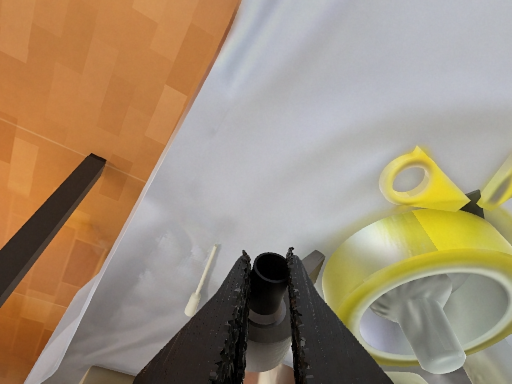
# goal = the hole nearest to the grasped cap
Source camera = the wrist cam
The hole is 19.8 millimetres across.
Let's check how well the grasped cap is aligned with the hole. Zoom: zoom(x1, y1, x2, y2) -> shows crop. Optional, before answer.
zoom(210, 250, 310, 350)
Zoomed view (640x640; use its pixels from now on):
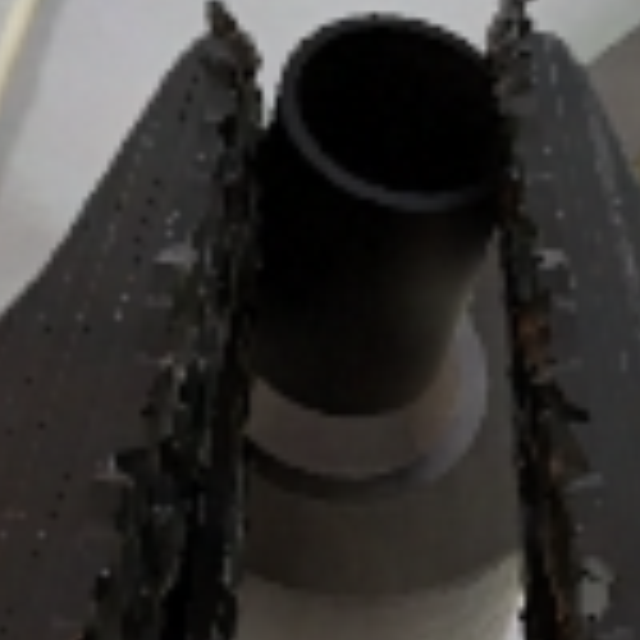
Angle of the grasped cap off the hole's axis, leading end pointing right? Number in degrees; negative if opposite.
-2
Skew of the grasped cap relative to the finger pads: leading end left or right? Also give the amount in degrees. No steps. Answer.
Left, 13 deg
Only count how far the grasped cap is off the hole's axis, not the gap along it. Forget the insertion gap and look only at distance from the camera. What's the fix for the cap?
Move it toward the camera.
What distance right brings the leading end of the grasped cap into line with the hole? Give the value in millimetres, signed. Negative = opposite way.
0.7
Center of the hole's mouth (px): (335, 359)
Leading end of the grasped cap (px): (336, 323)
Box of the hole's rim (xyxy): [209, 253, 461, 477]
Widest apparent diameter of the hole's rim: 258 px
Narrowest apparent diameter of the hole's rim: 217 px
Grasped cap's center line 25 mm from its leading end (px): (402, 107)
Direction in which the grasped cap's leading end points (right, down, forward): [-0.18, 0.81, 0.56]
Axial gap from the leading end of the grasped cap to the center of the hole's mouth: 1.8 mm
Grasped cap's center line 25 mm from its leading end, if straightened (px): (391, 105)
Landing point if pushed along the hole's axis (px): (332, 337)
